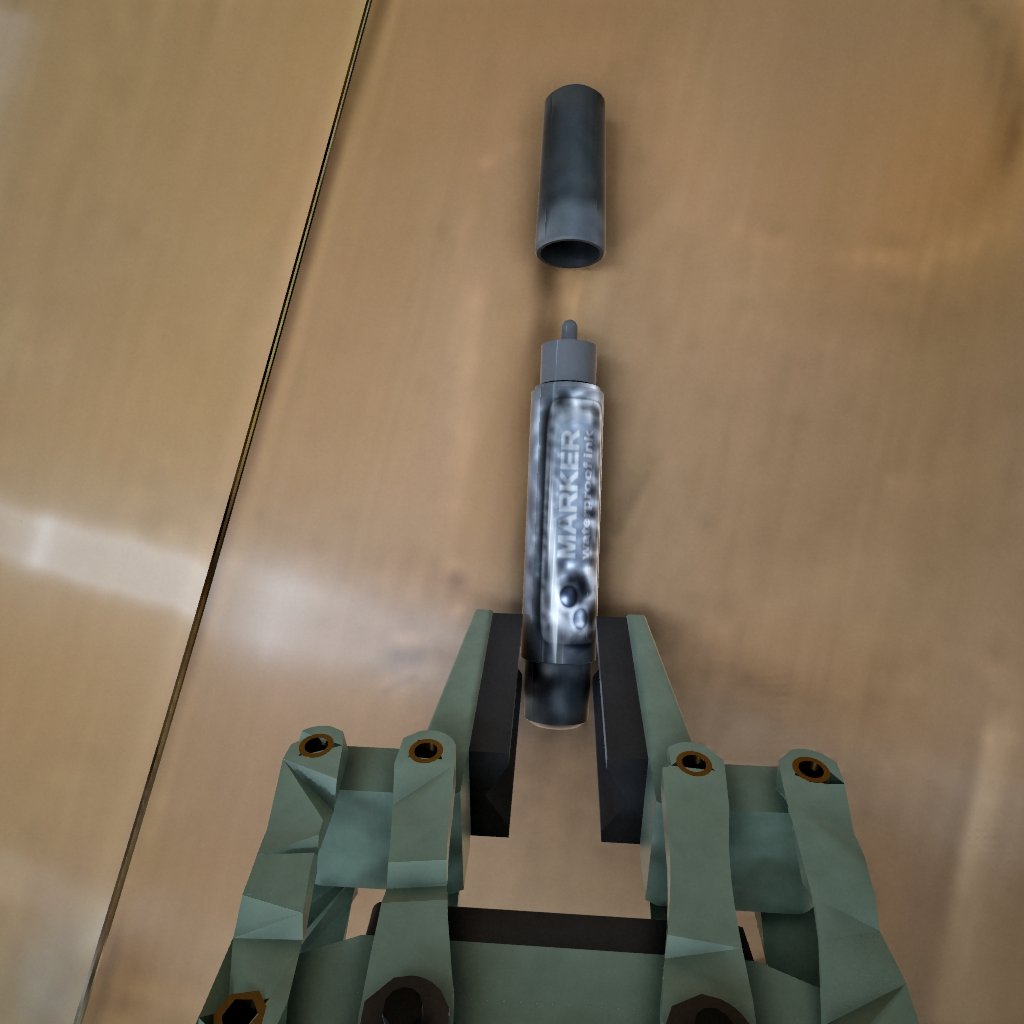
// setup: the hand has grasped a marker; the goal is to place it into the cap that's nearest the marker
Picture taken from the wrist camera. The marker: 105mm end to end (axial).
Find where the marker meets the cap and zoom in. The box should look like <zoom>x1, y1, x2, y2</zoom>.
<zoom>380, 150, 800, 570</zoom>
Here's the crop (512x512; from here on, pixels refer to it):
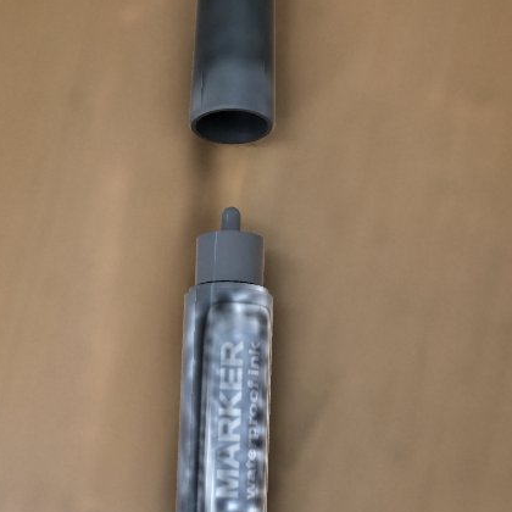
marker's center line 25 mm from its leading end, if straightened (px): (228, 320)
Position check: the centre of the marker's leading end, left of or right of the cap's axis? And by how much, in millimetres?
0.5 mm right
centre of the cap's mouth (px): (231, 127)
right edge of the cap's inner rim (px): (268, 127)
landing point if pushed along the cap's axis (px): (234, 121)
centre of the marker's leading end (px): (231, 206)
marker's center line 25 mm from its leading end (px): (227, 321)
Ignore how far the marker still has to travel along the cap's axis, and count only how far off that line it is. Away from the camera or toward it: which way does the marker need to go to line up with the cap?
away
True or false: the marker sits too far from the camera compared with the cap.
False
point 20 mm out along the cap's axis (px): (228, 215)
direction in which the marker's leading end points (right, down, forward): [0.04, -1.00, 0.04]
